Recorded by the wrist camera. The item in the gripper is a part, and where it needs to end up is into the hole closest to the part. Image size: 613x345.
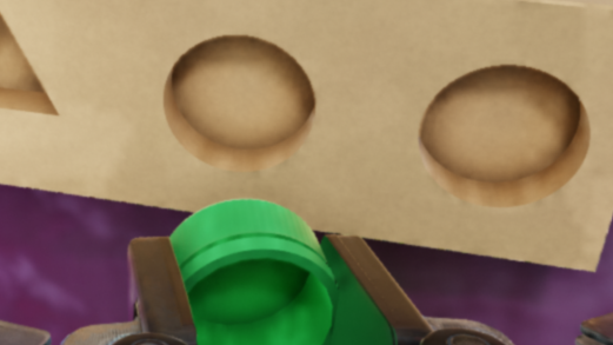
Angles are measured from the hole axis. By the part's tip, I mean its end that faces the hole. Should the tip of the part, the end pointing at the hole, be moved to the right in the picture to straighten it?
Yes
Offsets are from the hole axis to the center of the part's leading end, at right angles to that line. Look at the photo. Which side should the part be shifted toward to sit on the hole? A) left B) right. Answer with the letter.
A
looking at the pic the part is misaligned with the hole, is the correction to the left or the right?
to the left
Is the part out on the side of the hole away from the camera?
Yes
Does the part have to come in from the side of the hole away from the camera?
Yes
